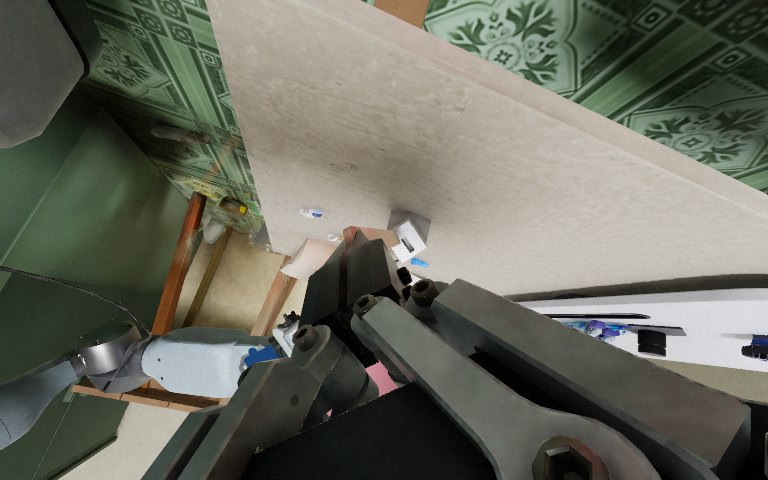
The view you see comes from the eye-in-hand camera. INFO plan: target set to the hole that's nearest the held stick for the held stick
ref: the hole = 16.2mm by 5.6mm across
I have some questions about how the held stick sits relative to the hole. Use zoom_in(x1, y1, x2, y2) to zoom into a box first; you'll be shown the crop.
zoom_in(350, 200, 450, 300)
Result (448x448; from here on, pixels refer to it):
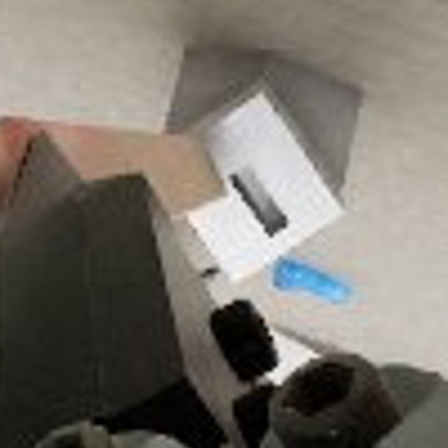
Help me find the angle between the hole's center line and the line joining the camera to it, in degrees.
12
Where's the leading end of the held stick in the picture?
(208, 169)
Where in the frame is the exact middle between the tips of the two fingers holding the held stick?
(36, 160)
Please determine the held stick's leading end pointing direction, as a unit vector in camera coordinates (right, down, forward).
[0.13, -0.02, 0.99]
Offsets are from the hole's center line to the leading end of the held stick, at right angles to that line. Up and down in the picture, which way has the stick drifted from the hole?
Up
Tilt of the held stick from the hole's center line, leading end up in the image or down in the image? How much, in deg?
10° down
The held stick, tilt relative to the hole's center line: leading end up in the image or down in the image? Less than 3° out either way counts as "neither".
Down
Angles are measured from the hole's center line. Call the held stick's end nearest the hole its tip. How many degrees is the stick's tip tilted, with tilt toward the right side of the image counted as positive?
2°
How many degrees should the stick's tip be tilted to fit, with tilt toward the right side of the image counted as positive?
-2°
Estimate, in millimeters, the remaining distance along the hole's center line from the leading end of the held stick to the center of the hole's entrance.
Can't tell exactly from nearly end-on: roughly 0 to 6 mm. A look from the side would settle it.
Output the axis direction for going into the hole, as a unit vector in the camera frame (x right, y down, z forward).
[0.09, -0.19, 0.98]
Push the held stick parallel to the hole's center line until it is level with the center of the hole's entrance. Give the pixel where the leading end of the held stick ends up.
(209, 167)
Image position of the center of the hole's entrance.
(259, 201)
